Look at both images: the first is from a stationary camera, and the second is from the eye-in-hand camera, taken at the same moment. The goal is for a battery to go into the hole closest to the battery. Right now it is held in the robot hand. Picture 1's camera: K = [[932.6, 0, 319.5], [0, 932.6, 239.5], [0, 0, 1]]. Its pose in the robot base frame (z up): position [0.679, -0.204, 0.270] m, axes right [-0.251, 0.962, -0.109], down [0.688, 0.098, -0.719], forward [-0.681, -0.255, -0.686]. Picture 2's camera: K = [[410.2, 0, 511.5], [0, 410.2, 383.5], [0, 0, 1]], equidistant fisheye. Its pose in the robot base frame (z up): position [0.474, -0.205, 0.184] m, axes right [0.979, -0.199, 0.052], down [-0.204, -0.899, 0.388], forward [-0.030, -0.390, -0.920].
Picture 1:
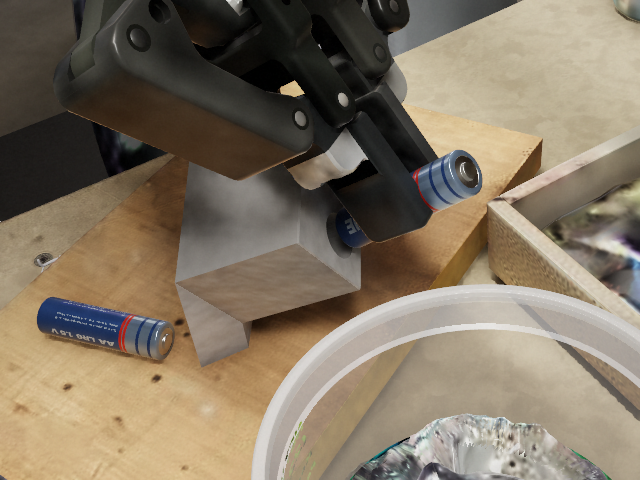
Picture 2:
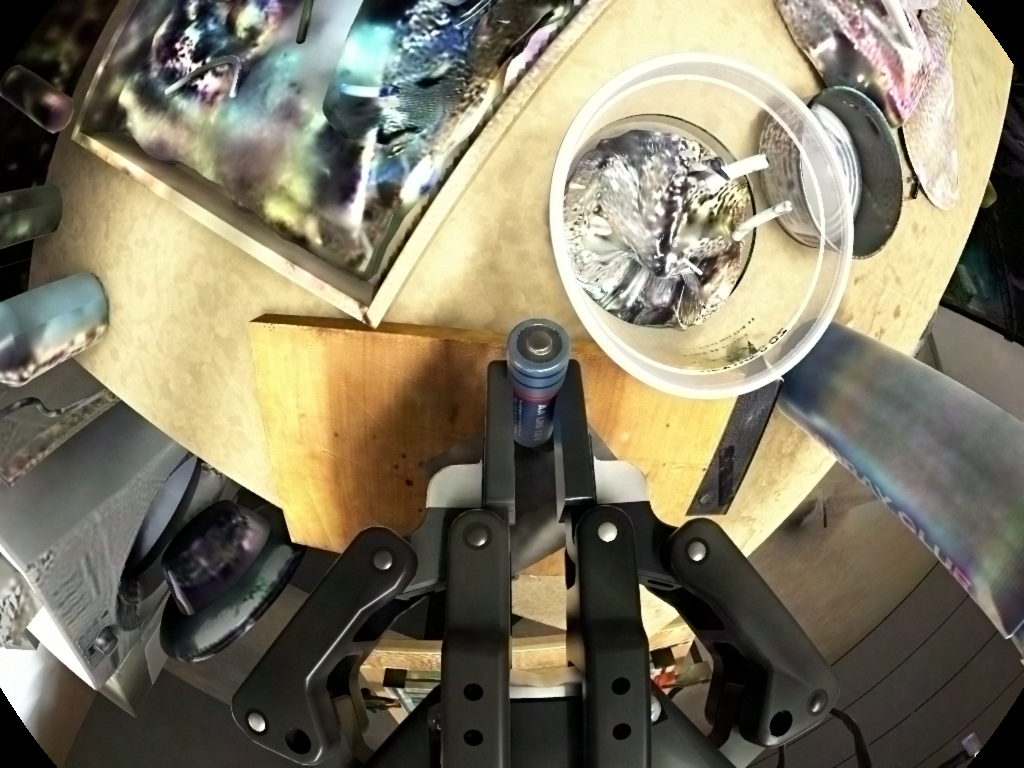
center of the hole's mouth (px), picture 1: (339, 235)

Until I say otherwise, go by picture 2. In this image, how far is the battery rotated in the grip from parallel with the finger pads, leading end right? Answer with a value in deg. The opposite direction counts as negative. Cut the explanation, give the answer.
0

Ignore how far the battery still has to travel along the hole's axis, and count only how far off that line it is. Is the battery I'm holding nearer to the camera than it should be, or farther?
It's farther than it should be.

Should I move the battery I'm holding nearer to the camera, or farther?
I should move it nearer.
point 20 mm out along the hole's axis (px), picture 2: (535, 394)
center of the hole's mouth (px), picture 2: (546, 431)
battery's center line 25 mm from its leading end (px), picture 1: (406, 201)
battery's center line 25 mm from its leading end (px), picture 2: (534, 393)
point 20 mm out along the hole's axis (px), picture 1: (395, 217)

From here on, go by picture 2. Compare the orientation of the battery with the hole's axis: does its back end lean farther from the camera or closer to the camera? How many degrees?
15° closer

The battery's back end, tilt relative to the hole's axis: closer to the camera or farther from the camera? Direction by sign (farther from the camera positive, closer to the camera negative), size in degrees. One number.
-15
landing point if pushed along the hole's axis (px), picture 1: (344, 229)
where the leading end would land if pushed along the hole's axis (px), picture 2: (532, 431)
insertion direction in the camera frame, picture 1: [-0.83, 0.27, 0.49]
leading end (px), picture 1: (350, 227)
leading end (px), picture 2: (531, 427)
